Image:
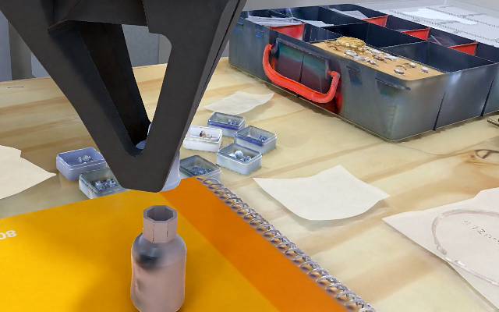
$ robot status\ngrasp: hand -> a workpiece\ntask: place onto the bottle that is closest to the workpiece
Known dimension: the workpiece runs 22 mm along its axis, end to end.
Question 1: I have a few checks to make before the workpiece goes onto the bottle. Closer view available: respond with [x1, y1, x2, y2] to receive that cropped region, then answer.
[110, 160, 210, 260]
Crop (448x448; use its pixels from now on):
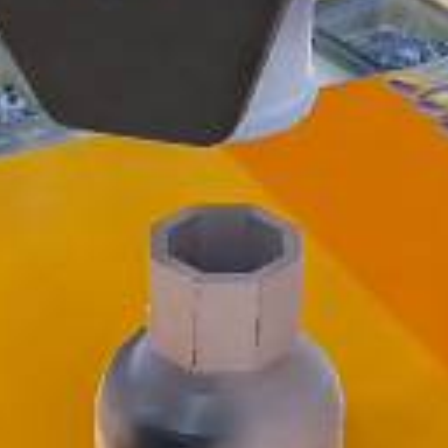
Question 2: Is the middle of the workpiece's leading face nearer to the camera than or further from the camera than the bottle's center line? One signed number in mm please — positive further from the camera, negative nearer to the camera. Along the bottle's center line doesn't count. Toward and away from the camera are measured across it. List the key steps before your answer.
Leading end at x=206, y=93, bottle at x=226, y=242
Gap along the axis ≈ 12.1 mm
Pushed straight on, it lands at x=201, y=225
Its miss has a component of 15.7 px further from the camera
Scale that way ≈ 6.47 px/mm
Offset = 15.7 / 6.47 = 2.4 mm
Final answer: 2.4
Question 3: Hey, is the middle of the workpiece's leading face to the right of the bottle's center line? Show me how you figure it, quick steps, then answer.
Leading end at x=206, y=93, bottle at x=226, y=242
Gap along the axis ≈ 12.1 mm
Pushed straight on, it lands at x=201, y=225
Its miss has a component of 25.7 px to the left
Scale that way ≈ 12.57 px/mm
Offset = 25.7 / 12.57 = 2.0 mm
Final answer: no
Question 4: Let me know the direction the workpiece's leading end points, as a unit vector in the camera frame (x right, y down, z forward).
[-0.10, 0.90, 0.43]
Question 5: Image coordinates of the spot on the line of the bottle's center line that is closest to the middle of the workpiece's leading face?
x=232, y=109
